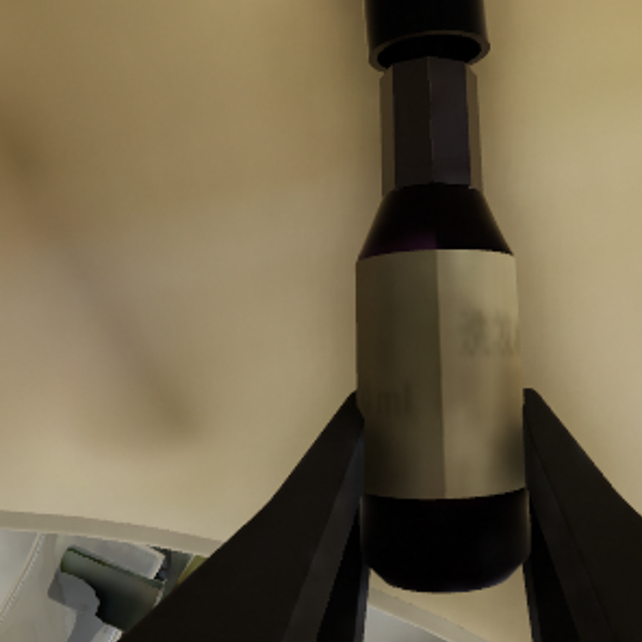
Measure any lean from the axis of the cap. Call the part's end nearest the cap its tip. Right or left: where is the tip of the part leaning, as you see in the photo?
right
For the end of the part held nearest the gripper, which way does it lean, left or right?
left
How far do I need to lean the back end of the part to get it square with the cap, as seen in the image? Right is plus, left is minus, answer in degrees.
4°
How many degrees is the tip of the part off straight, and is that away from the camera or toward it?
6°, away from the camera
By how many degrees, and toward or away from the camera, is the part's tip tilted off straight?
6 degrees, away from the camera.
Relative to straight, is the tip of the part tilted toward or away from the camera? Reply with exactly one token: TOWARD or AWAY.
AWAY
